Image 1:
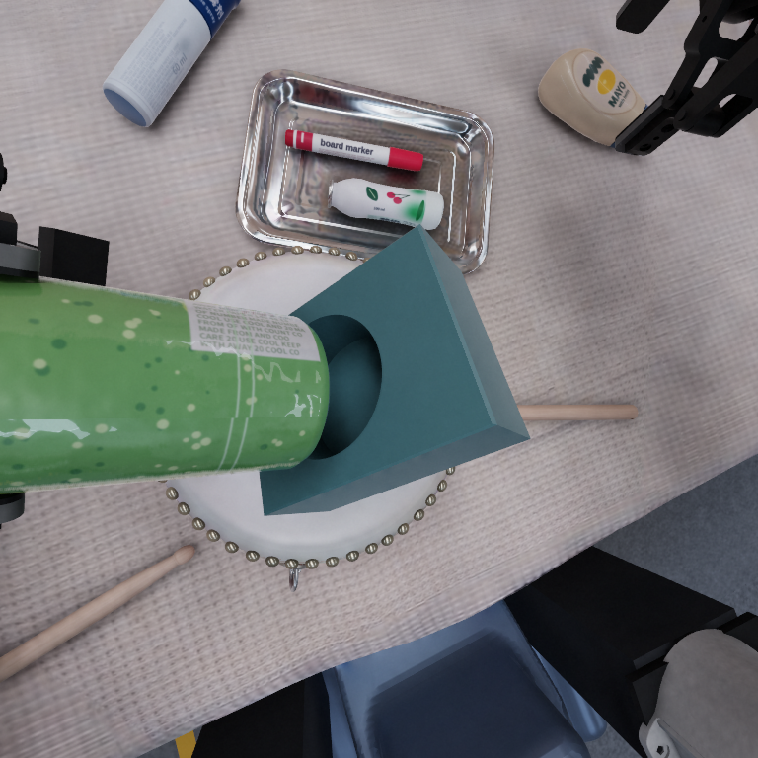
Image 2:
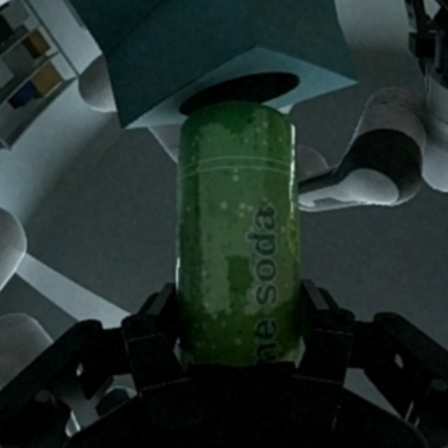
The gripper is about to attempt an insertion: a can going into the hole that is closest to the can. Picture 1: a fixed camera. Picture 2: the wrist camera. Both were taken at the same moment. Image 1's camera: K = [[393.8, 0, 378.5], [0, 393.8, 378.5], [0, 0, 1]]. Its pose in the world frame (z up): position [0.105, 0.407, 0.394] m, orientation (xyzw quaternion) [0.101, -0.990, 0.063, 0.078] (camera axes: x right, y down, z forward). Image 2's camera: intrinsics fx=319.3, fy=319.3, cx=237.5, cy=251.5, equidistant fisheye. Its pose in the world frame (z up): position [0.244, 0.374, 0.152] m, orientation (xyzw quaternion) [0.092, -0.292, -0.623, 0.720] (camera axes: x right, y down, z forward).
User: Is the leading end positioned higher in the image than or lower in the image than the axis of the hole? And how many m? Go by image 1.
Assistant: lower, 0.0052 m

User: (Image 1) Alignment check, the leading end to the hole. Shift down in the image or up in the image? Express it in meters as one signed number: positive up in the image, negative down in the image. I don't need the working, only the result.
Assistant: 0.0052

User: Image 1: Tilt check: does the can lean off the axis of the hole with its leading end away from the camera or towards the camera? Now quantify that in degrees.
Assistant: towards, 17°

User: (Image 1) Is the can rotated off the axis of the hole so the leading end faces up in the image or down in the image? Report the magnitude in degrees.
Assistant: up, 13°

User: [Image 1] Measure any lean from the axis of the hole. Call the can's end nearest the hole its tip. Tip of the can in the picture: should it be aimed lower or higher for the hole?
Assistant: lower

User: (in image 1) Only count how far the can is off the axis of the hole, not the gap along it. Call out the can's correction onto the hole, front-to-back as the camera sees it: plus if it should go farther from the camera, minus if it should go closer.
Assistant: +3.4 mm

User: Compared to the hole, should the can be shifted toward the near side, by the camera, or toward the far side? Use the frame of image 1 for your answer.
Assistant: Toward the far side, 3.4 mm.
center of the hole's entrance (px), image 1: (320, 384)
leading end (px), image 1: (300, 392)
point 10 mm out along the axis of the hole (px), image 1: (303, 379)
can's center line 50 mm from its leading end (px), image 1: (150, 387)
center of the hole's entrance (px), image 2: (240, 96)
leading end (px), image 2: (236, 123)
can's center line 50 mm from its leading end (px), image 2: (237, 222)
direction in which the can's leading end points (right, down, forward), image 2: [-0.01, -1.00, 0.05]
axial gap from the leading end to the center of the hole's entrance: 0.0124 m
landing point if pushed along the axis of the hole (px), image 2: (230, 100)
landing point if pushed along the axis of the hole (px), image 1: (322, 398)

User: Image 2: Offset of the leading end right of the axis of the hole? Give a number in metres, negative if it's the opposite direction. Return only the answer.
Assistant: -0.0052

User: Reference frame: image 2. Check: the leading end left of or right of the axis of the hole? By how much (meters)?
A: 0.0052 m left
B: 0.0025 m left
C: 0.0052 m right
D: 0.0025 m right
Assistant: A

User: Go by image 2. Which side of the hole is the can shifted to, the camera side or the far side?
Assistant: The far side, 3.5 mm.

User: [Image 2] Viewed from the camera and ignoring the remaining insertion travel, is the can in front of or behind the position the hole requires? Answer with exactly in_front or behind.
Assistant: behind

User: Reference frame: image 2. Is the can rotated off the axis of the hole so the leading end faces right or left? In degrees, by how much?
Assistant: right, 13°

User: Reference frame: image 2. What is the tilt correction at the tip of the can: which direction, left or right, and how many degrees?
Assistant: Left, 13°
